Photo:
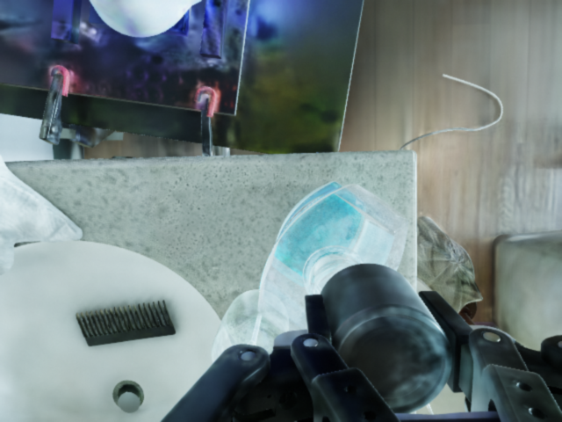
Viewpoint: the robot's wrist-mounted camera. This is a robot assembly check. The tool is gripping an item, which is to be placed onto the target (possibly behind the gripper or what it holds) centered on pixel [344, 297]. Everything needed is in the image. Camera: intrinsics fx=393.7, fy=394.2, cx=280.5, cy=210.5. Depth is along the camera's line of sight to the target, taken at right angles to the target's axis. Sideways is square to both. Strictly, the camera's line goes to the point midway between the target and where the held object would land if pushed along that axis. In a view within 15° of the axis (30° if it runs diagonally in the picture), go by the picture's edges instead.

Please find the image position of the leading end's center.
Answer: (367, 308)
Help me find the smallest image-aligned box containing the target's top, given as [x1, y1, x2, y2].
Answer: [312, 266, 375, 328]
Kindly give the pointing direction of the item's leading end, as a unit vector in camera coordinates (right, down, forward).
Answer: [0.03, -0.19, 0.98]
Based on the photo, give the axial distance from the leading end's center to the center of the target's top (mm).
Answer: 42.6 mm
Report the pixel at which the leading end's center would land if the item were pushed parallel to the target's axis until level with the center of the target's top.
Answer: (352, 281)
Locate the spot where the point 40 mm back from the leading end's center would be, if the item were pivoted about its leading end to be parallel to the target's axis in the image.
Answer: (389, 349)
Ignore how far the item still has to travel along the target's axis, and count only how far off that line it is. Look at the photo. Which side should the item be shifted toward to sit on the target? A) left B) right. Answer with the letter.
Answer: A
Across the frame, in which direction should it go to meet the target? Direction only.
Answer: left
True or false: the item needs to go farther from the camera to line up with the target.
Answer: True
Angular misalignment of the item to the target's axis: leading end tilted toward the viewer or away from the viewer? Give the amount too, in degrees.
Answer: Toward, 5.2°
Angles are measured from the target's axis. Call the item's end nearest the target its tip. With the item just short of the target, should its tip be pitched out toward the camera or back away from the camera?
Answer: Back away from the camera
